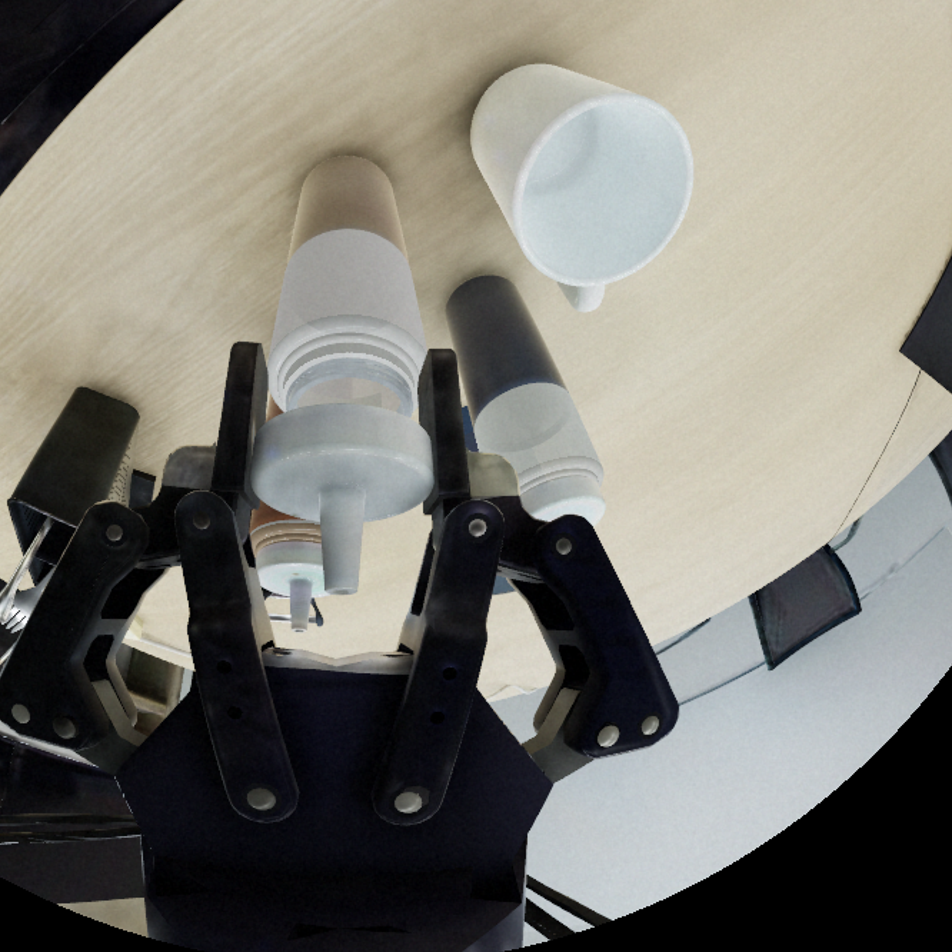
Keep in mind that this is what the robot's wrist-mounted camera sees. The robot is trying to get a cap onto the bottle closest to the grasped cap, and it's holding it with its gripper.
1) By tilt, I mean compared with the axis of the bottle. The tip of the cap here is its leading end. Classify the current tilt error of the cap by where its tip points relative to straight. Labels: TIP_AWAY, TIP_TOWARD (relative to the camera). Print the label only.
TIP_TOWARD
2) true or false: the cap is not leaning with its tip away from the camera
true
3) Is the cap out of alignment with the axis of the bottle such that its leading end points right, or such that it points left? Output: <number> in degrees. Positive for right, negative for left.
+1
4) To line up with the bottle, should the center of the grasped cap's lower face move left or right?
right
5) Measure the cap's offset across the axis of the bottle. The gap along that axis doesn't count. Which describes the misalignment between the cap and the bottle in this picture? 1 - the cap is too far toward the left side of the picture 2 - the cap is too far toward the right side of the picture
1
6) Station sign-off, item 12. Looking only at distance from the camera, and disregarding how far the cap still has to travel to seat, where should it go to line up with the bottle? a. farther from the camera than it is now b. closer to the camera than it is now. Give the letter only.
a
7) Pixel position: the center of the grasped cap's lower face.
[342, 451]
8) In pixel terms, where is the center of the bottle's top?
[349, 417]
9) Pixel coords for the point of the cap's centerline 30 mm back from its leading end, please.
[341, 576]
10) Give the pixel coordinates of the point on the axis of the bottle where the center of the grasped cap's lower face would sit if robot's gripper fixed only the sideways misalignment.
[350, 481]
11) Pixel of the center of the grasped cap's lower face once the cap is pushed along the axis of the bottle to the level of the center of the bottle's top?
[342, 386]
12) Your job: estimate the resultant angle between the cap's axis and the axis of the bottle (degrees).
9 degrees
